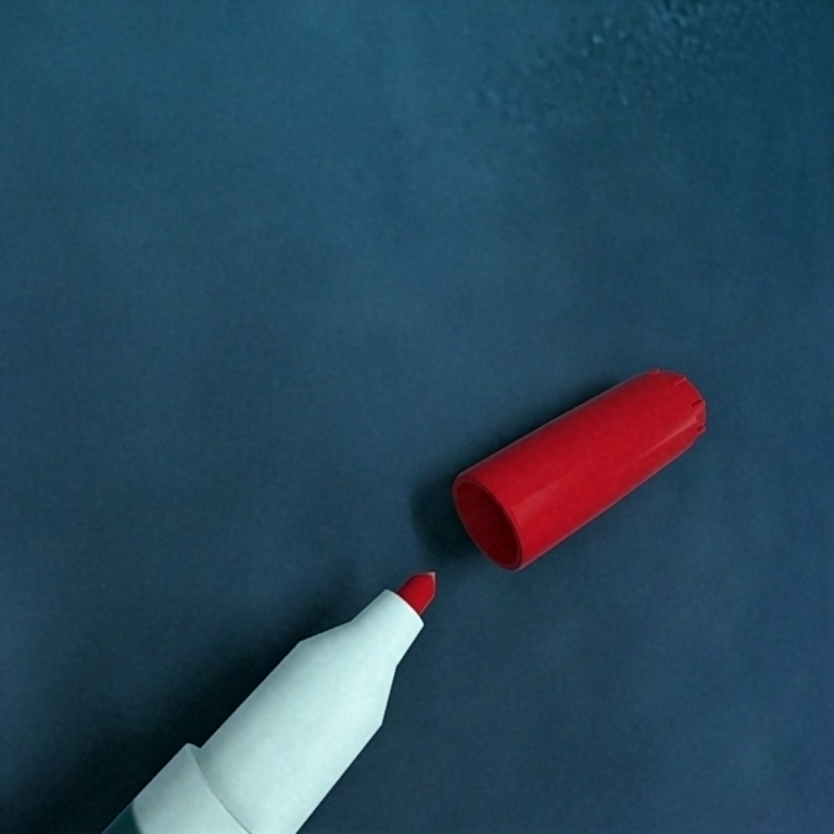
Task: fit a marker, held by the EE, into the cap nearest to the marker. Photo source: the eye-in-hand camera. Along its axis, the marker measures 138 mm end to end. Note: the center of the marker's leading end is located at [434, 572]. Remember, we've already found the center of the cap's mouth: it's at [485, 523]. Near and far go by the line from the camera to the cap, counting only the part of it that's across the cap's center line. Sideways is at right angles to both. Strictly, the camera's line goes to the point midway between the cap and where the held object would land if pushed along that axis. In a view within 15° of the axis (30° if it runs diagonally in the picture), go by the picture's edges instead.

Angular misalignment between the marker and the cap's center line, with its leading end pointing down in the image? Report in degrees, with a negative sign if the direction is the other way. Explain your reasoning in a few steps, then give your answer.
Leading end at [434, 572]
30 mm back along its center line: [268, 764]
If it were straight, that would be at [228, 706]
The difference has a component of 71.9 px down in the image
At about 9.06 px/mm, that's 71.9 / 9.06 = 7.9 mm
Its back end leans asin(7.9 / 30) = 15° that way, so its leading end points up in the image
=> -15

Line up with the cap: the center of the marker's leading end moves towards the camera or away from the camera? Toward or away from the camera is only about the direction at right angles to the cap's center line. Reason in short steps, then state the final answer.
Leading end at [434, 572], cap at [485, 523]
Gap along the axis ≈ 12.3 mm
Pushed straight in, it lands at [502, 527]
Its miss has a component of 11.6 px towards the camera
Scale that way ≈ 2.78 px/mm
Offset = 11.6 / 2.78 = 4.2 mm
=> Away
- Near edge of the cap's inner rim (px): [502, 511]
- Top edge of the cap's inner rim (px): [460, 483]
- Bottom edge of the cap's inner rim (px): [511, 564]
